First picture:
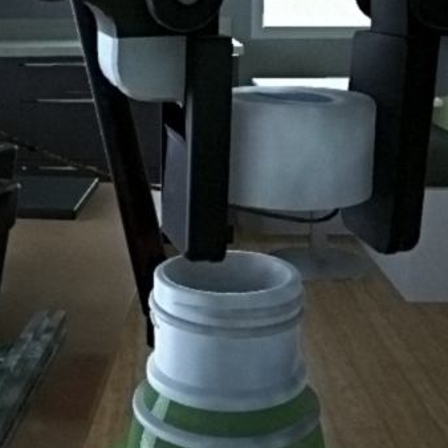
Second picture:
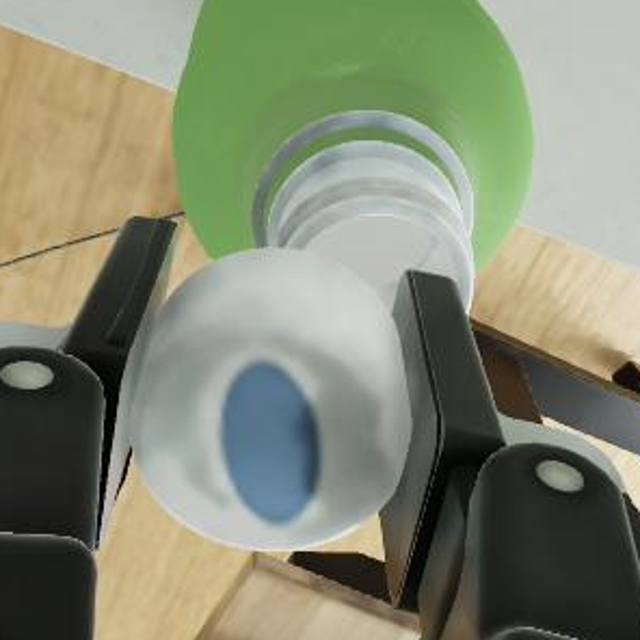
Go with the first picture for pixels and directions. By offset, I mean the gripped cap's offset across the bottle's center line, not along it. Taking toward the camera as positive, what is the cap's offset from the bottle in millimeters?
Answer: -8 mm
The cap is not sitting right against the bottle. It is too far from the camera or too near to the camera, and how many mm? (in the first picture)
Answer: Too far from the camera, by 8 mm.
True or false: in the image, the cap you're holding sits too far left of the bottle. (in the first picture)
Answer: False
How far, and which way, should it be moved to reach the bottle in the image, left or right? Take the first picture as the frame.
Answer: 10 mm left
